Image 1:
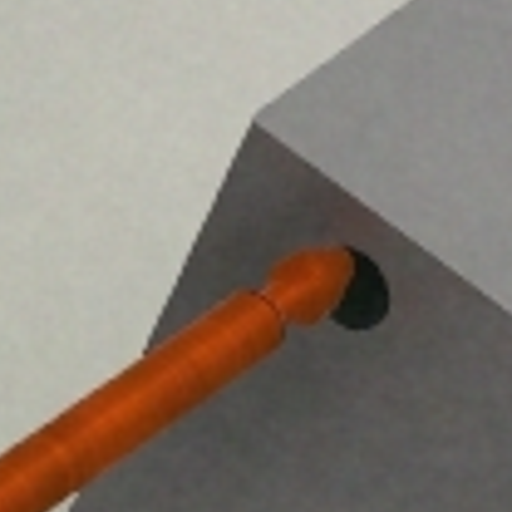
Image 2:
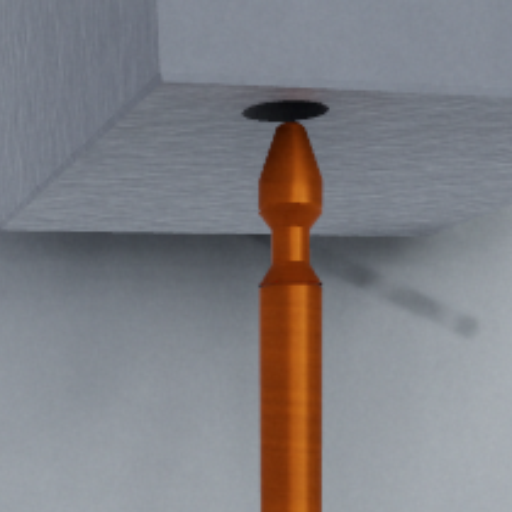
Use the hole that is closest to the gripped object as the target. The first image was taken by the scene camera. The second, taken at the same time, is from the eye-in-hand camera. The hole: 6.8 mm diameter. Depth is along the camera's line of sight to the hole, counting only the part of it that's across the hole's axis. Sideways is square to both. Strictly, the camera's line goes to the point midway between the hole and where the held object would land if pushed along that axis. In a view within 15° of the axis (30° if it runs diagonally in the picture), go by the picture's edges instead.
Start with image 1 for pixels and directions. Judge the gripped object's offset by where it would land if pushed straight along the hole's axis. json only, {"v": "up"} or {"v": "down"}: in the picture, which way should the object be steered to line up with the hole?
{"v": "down"}
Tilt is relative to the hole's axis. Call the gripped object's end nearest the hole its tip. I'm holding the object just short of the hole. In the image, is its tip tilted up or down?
Down
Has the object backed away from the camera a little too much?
No
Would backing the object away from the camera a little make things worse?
No
